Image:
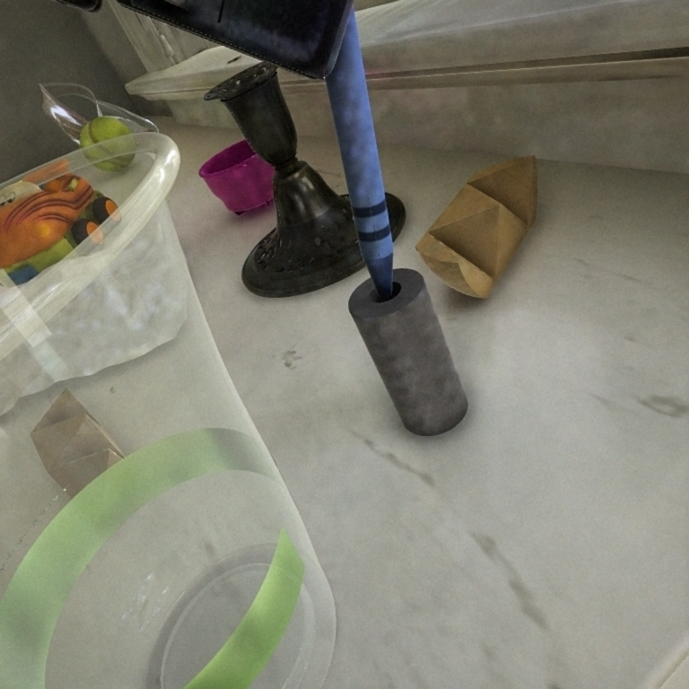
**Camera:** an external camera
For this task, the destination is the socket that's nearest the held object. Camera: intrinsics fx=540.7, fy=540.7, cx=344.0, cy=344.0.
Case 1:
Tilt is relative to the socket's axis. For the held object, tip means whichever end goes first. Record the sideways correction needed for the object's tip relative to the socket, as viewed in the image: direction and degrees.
Right, 10°
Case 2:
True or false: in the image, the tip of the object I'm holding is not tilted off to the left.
False
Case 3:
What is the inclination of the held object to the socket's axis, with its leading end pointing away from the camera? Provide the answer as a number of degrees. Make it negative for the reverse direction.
0
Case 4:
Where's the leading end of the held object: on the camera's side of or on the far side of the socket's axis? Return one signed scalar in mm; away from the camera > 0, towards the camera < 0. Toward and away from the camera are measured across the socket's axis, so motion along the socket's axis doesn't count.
-5.3
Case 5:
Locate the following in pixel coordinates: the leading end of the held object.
x=385, y=295
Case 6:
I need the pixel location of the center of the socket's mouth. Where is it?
x=385, y=292
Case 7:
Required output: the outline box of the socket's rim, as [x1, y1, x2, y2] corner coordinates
[369, 281, 401, 302]
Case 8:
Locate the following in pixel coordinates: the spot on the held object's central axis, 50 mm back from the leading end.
x=346, y=84
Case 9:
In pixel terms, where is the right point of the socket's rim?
x=401, y=285
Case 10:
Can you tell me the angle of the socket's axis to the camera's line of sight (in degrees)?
59 degrees
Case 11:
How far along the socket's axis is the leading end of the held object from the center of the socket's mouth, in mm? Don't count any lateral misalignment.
2.3 mm
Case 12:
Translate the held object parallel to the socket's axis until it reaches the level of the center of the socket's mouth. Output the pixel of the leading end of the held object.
x=388, y=302
